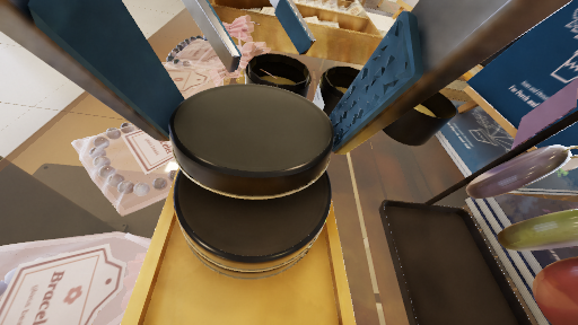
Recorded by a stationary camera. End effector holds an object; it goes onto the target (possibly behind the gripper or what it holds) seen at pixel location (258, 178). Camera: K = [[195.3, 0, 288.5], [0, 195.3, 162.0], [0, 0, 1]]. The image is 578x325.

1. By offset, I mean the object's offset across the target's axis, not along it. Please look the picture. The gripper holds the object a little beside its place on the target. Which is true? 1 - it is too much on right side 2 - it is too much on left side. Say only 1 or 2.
2
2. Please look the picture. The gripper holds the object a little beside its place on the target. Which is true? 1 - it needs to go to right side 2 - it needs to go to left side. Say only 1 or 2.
1
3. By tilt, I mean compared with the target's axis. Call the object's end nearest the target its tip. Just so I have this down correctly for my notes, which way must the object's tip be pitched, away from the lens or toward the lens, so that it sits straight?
Away
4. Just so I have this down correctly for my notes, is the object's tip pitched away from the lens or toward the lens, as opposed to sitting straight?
Toward
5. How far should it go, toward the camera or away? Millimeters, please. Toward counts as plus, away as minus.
+17.3 mm
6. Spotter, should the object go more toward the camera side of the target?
Yes
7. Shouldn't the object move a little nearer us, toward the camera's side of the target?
Yes
